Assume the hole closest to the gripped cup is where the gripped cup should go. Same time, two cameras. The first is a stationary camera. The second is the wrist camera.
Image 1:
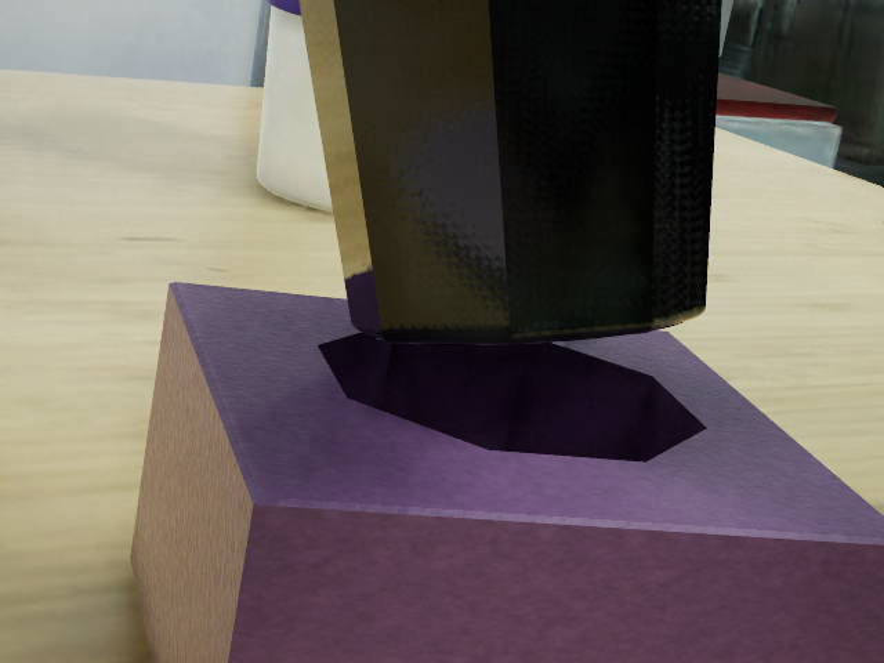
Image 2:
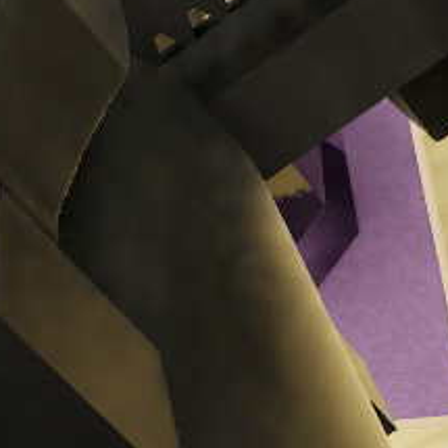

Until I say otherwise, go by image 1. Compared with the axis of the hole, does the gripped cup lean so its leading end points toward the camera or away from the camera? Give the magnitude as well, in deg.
Toward, 9.1°
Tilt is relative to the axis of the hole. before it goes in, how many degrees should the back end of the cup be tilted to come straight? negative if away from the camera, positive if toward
+9.1°
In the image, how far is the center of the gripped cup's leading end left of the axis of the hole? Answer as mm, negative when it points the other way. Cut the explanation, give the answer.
-0.6
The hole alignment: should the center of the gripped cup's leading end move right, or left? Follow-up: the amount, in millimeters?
Left, 0.6 mm
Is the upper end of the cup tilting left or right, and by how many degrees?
Left, 14.1 degrees
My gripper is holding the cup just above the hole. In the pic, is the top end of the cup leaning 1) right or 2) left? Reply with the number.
2
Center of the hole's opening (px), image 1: [510, 386]
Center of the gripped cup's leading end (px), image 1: [526, 325]
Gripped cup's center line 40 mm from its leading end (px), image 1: [513, 59]
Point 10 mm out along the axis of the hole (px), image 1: [522, 324]
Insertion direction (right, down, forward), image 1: [-0.18, 0.94, 0.28]
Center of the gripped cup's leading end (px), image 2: [217, 192]
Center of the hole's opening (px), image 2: [226, 202]
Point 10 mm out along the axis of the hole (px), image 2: [214, 192]
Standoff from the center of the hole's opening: 10.0 mm
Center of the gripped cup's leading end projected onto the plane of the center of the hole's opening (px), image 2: [229, 202]
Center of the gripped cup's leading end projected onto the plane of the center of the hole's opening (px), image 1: [514, 386]
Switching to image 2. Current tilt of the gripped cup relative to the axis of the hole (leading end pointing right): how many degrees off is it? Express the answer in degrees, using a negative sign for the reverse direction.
10.9
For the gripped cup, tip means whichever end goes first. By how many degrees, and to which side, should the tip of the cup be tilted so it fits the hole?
10.9° to the left
